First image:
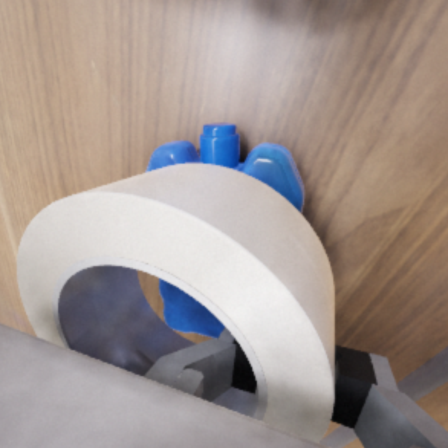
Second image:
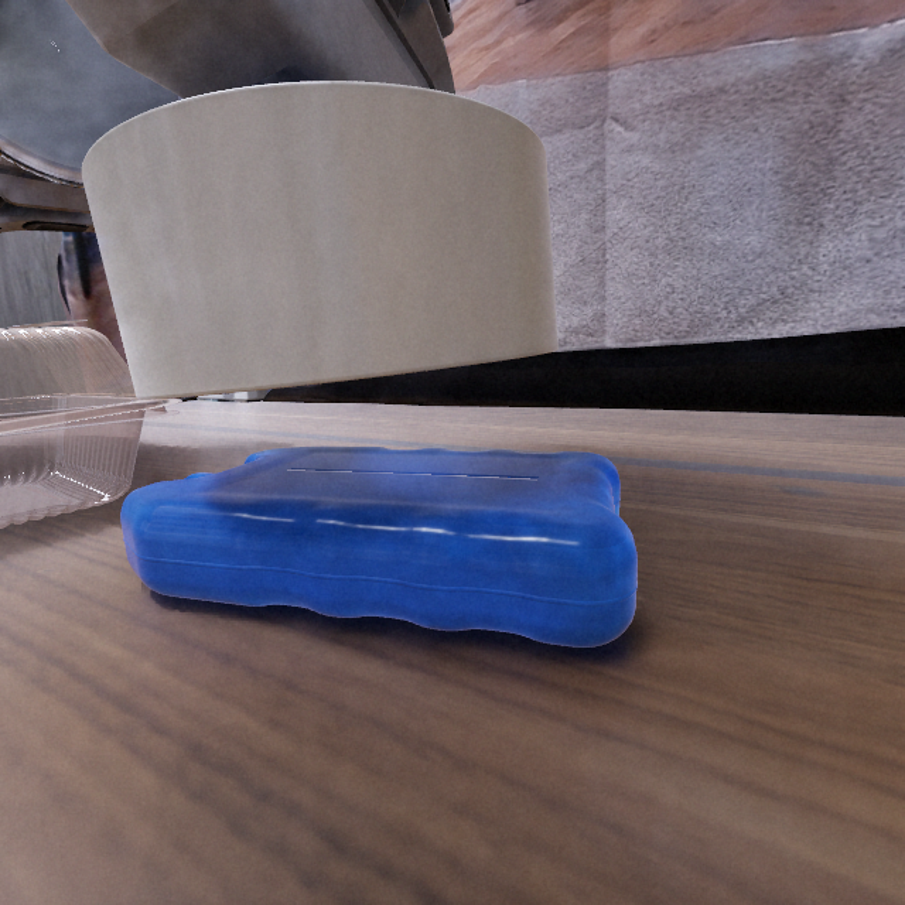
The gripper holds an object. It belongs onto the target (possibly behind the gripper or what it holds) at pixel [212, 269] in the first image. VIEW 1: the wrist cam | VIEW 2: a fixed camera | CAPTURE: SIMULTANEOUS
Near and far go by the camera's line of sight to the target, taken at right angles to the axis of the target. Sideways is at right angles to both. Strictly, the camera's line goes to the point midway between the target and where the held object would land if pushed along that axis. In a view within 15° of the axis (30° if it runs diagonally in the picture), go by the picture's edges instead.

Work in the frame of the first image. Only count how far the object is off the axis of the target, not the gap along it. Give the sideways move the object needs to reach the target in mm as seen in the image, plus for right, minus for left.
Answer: -2 mm

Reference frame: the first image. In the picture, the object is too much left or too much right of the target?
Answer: Too much right

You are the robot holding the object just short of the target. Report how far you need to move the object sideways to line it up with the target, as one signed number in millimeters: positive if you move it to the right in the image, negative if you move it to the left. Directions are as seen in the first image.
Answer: -2 mm

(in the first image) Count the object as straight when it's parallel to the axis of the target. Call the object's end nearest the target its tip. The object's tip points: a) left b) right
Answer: b

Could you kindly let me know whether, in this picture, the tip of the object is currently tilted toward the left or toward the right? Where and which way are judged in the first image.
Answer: The tip is tilted toward the right.

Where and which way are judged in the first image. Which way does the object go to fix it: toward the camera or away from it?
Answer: Away from the camera, 9 mm.

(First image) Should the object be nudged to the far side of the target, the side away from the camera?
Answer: Yes

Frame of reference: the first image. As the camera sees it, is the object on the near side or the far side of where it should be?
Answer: the near side

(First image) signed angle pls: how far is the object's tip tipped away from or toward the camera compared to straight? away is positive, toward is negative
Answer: +3°

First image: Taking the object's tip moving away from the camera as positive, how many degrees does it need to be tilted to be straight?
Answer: -3°

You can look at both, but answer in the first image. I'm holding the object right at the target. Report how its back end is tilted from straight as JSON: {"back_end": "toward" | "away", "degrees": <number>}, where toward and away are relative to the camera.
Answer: {"back_end": "toward", "degrees": 3}
